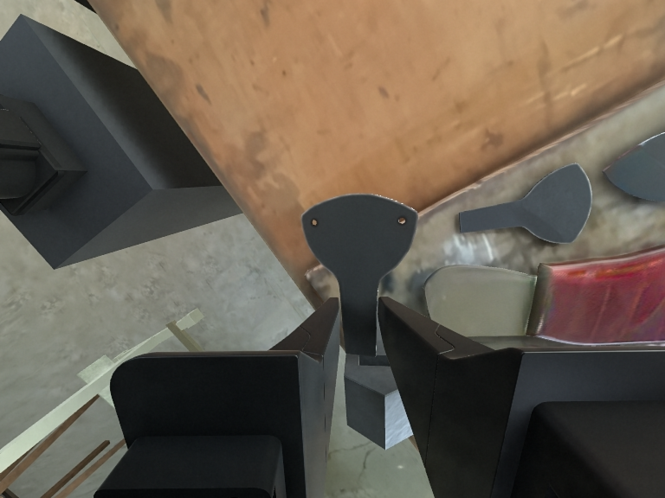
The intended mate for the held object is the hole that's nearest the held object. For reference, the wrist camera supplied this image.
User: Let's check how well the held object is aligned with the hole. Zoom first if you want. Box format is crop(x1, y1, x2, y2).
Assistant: crop(270, 230, 480, 440)
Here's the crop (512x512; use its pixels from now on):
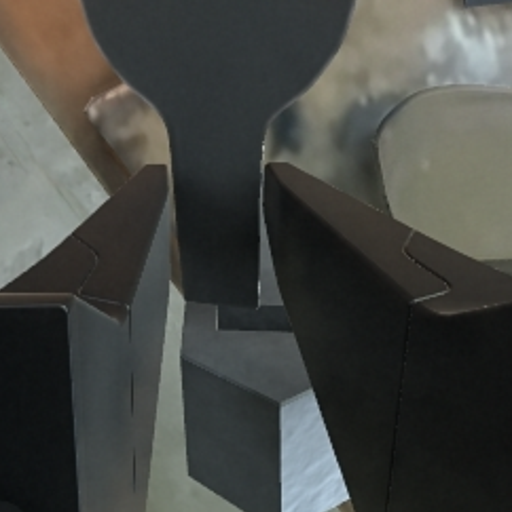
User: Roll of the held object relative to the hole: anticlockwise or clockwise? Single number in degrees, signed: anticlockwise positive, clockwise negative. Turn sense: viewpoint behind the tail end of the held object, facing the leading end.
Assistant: -9.1
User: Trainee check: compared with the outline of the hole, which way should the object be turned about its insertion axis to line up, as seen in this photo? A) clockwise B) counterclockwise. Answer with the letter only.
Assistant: B
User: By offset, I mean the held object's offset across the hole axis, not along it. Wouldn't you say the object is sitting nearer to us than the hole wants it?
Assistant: Yes
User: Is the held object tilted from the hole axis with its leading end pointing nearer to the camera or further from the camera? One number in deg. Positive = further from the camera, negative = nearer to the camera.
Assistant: -4.5
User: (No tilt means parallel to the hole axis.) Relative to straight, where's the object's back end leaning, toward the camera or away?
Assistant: It's leaning away from the camera.
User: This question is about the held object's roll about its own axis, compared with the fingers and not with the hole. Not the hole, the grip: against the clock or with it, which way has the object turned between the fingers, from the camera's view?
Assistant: with
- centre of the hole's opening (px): [271, 318]
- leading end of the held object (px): [220, 303]
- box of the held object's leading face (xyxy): [183, 297, 259, 310]
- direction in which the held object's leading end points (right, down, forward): [0.06, 0.98, 0.20]
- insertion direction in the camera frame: [0.07, 0.96, 0.27]
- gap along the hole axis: 5.3 mm
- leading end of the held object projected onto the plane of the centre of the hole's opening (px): [221, 326]
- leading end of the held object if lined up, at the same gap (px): [271, 295]
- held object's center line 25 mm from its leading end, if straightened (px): [215, 186]
